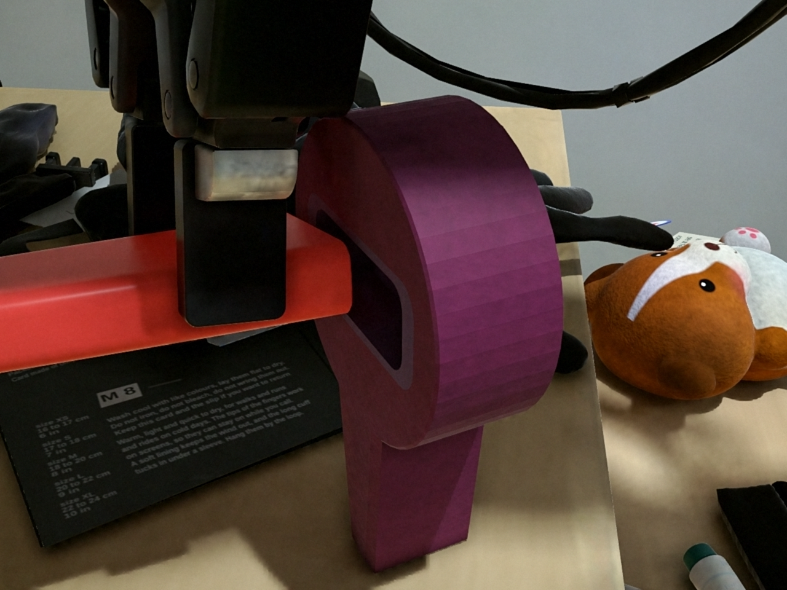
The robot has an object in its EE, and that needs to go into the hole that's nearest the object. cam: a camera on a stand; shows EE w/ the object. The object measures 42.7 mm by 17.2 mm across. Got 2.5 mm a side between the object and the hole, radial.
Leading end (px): (316, 259)
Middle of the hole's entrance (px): (355, 285)
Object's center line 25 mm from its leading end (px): (216, 275)
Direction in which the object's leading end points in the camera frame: [0.89, -0.16, 0.43]
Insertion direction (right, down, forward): [0.90, -0.22, 0.38]
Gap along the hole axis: 3 mm
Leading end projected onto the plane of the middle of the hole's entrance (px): (328, 257)
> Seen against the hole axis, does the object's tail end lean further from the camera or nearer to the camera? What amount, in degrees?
3° nearer
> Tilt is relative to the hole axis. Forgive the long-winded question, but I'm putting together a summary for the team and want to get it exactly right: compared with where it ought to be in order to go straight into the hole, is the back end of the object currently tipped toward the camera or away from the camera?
Toward
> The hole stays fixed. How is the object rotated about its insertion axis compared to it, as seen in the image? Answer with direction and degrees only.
counterclockwise 13 degrees
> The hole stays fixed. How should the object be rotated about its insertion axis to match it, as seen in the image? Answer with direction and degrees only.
clockwise 13 degrees
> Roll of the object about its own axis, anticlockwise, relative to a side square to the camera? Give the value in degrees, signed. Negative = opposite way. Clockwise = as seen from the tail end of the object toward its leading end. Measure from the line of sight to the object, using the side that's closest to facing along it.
-16
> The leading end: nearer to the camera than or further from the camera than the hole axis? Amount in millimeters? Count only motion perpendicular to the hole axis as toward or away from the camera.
14 mm further
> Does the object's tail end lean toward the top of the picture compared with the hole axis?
Yes
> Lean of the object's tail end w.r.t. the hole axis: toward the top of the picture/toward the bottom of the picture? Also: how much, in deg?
4° up
